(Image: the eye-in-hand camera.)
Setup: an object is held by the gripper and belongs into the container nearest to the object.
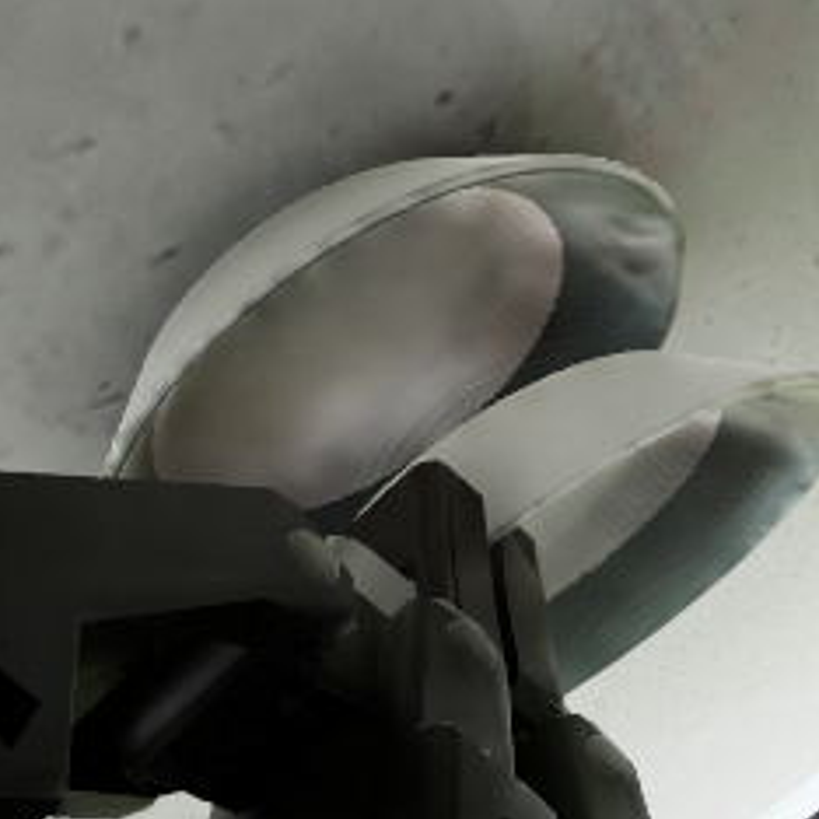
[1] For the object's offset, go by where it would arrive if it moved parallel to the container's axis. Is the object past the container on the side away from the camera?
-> Yes
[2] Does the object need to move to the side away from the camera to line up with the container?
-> No
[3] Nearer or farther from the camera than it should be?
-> farther
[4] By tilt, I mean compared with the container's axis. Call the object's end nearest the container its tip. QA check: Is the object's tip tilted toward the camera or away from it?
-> The tip is tilted 5.7° toward the camera.
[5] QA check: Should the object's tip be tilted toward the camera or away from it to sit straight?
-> The tip should be tilted 5.7° away from the camera.
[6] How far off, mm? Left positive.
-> -3.6 mm
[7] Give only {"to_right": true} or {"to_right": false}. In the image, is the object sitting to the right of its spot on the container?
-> {"to_right": true}
